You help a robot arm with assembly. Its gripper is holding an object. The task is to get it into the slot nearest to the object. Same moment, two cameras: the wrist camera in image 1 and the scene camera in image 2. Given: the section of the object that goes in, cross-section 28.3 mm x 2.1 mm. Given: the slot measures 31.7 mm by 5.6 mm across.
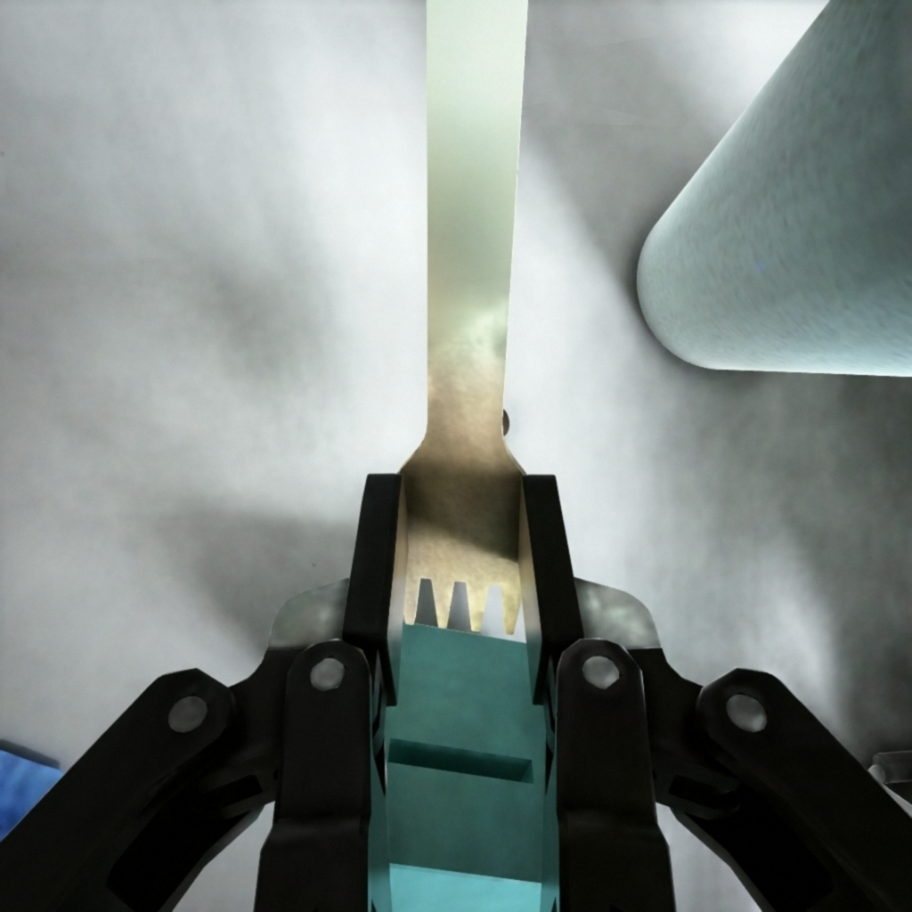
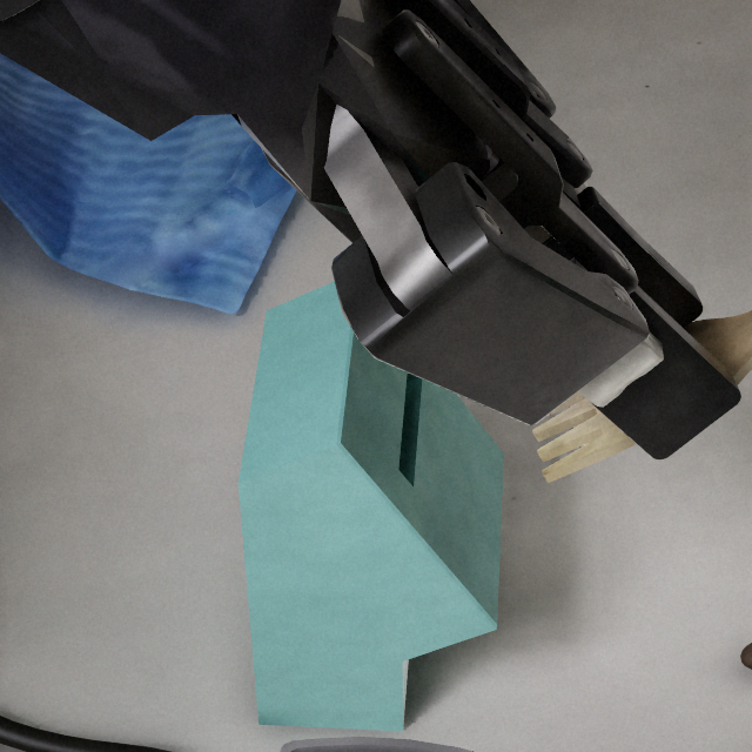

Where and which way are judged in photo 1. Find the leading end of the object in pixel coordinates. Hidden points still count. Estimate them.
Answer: [459, 626]

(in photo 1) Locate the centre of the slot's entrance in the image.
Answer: [461, 760]

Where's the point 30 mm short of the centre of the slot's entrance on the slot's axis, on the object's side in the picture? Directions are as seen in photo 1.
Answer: [499, 669]

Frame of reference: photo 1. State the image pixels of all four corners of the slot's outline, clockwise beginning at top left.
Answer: [390, 737], [531, 759], [534, 784], [387, 762]

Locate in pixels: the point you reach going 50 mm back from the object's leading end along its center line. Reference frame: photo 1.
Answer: [464, 432]

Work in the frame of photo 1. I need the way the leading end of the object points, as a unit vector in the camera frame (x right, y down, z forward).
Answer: [-0.02, 0.87, 0.49]

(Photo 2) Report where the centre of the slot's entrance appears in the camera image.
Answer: [411, 421]

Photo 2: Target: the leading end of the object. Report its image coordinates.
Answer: [537, 445]

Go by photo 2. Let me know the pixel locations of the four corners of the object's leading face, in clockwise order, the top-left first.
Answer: [527, 409], [532, 417], [547, 483], [542, 476]

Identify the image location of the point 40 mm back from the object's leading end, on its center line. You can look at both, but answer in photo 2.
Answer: [713, 356]

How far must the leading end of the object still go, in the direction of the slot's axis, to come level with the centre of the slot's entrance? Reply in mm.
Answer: 16.6 mm

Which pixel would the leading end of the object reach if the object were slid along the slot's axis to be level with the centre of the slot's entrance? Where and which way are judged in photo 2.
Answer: [467, 472]

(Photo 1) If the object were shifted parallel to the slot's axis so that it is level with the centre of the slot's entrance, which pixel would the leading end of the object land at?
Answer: [443, 673]

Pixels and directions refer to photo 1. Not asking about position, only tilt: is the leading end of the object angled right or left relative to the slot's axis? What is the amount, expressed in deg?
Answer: right, 13°

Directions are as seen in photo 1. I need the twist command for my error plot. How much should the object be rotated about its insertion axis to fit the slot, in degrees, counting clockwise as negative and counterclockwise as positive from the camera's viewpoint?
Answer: 7°

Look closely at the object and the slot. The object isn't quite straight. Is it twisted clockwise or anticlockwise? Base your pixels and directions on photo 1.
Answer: clockwise

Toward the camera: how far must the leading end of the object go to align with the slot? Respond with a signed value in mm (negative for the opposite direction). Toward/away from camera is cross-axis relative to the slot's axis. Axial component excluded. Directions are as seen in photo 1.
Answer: 19.8

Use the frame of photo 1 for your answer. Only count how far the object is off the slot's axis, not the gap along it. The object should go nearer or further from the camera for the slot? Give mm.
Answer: Nearer, 19.8 mm.

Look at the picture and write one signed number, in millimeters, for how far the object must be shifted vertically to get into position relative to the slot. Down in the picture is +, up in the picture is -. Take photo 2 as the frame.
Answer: -13.8 mm

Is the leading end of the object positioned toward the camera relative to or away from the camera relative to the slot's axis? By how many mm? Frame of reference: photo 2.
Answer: away, 17.7 mm

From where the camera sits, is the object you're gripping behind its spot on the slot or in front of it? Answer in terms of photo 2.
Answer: Behind

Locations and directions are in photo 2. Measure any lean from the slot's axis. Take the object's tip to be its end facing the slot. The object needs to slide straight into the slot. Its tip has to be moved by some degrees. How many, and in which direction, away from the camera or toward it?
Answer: 11 degrees, away from the camera.
